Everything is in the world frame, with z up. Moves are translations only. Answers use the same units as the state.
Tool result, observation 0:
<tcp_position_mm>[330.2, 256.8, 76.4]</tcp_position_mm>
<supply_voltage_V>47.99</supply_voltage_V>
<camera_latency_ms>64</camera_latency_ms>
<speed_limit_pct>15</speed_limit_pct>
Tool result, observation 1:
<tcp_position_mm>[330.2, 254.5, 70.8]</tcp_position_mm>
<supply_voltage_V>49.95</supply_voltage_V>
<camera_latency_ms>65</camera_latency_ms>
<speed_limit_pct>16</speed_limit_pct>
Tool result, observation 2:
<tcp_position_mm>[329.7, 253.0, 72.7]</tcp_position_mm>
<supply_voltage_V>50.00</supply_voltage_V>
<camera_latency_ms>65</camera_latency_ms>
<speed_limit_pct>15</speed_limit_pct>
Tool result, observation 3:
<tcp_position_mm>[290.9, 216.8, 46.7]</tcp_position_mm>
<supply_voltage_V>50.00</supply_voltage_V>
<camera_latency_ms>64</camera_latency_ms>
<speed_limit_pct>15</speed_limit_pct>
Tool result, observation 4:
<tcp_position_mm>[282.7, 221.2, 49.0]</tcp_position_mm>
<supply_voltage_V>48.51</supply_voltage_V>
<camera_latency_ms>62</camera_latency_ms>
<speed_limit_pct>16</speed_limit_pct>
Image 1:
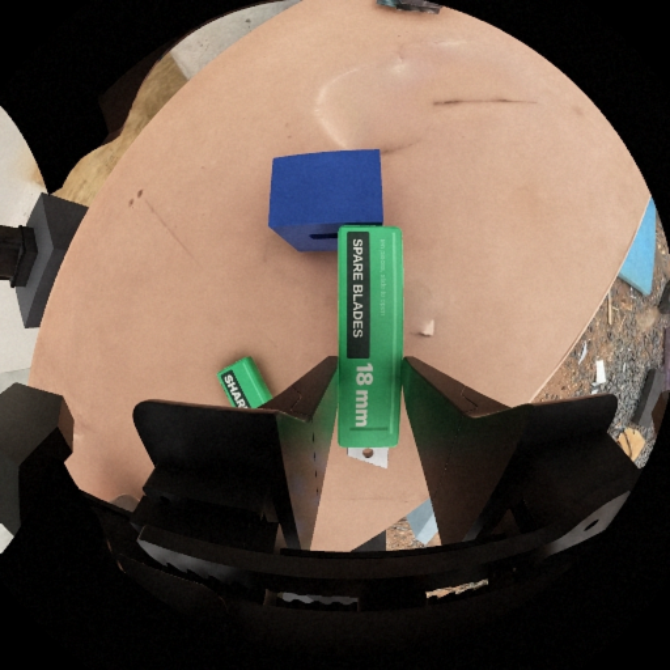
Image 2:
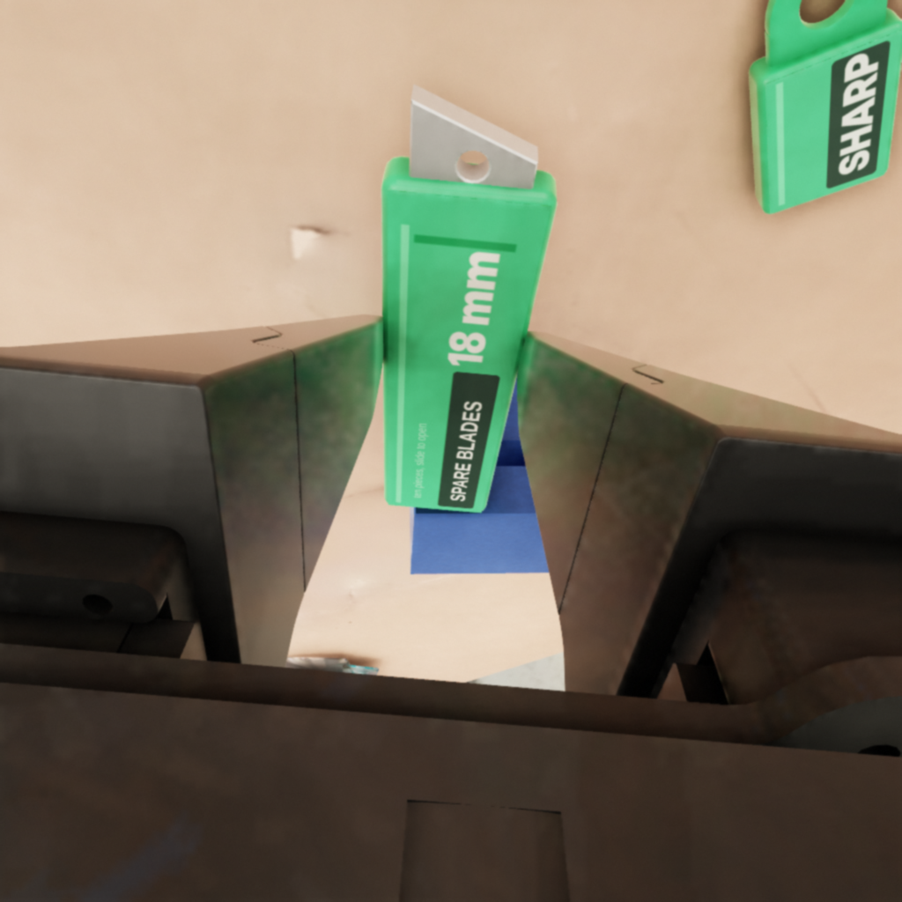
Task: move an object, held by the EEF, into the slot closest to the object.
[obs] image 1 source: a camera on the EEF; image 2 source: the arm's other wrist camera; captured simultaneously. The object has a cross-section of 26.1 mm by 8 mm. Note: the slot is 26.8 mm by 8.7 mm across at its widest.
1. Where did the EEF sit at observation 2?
[329.7, 253.0, 72.7]
